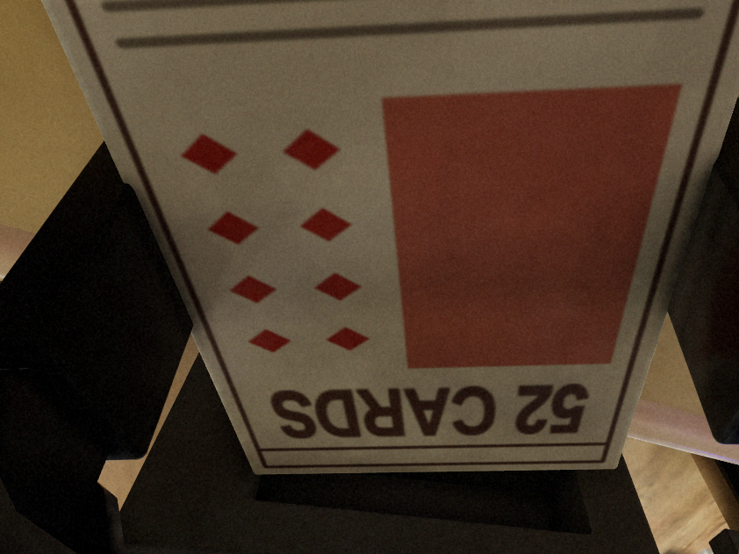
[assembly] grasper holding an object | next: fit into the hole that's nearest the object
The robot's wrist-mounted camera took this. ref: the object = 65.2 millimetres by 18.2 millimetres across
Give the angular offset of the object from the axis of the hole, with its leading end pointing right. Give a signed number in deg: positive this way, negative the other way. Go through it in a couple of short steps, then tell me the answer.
Leading end at [432, 432]
50 mm back along its center line: [418, 192]
If it were straight, that would be at [504, 185]
The difference has a component of 78.5 px left
At about 7.54 px/mm, that's 78.5 / 7.54 = 10.4 mm
Its tail end leans asin(10.4 / 50) = 12° that way, so its leading end points right
=> 12
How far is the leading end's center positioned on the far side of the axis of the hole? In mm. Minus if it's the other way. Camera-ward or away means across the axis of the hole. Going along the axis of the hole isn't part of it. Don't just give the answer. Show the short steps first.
Leading end at [432, 432], hole at [423, 475]
Gap along the axis ≈ 9.9 mm
Pushed straight in, it lands at [423, 465]
Its miss has a component of 9.3 px to the far side
Scale that way ≈ 3.96 px/mm
Offset = 9.3 / 3.96 = 2.3 mm
=> 2.3
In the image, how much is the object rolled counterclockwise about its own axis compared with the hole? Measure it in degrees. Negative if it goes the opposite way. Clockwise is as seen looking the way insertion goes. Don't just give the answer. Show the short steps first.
Across its leading end, its midline runs from [264, 436] to [606, 429]
Matched to the hole, that would run from [263, 438] to [605, 427]
So it's rolled about 1° clockwise
=> -1
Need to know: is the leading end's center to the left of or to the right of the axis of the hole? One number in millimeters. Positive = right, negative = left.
-0.7
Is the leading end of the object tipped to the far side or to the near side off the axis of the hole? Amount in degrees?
7° to the far side
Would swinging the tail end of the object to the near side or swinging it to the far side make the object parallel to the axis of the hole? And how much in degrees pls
7° to the far side
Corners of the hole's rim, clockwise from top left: [265, 420], [571, 457], [593, 535], [242, 498]
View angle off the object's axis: 38°
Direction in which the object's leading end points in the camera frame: [0.05, 0.74, 0.67]
